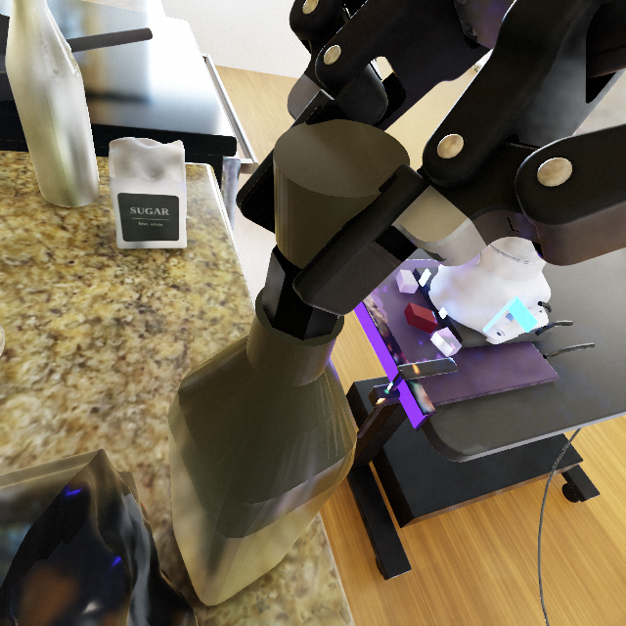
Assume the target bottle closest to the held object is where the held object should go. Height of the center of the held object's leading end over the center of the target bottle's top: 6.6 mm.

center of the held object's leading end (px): [331, 236]
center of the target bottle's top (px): [317, 257]
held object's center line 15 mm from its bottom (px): [337, 192]
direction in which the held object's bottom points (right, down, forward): [-0.06, 0.59, 0.80]
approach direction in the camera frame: [-0.23, 0.67, 0.70]
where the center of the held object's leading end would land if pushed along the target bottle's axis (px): [325, 254]
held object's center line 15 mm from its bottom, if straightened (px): [346, 189]
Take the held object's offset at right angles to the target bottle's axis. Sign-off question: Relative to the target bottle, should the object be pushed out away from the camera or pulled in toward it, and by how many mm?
In toward the camera, 3 mm
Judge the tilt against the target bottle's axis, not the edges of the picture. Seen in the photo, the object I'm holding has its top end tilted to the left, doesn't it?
Yes
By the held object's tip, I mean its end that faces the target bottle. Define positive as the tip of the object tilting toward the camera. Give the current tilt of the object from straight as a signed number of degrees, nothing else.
-9
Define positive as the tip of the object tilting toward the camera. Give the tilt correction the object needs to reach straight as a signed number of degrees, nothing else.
9
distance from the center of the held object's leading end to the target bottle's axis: 3 mm
